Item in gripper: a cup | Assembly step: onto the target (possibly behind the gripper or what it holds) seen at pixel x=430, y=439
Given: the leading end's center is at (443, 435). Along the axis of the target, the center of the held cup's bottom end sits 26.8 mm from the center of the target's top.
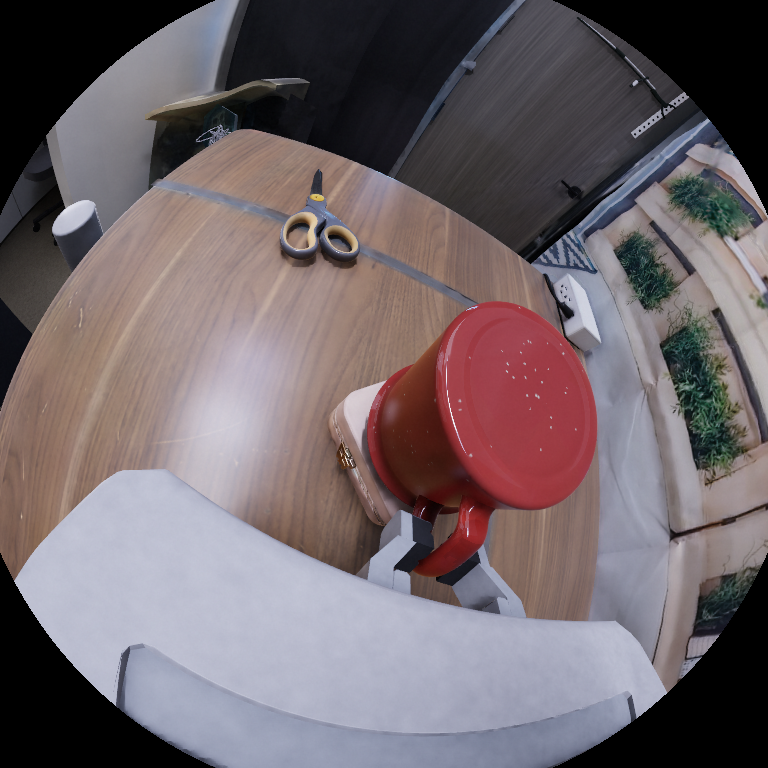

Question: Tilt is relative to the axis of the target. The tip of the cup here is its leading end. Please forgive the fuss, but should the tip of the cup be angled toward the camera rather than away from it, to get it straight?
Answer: Yes
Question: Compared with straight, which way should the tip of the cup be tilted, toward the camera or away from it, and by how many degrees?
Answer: Toward the camera, 10°
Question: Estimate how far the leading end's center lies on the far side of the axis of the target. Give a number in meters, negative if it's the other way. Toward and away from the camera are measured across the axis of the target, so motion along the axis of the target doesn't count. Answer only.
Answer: -0.0090
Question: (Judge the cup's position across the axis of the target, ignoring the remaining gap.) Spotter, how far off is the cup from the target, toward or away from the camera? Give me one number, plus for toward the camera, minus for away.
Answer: +9.0 mm
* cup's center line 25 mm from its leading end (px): (464, 426)
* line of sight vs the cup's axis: 28 degrees
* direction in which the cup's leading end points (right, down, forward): [-0.26, 0.33, 0.91]
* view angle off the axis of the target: 35 degrees
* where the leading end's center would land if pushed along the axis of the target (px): (420, 443)
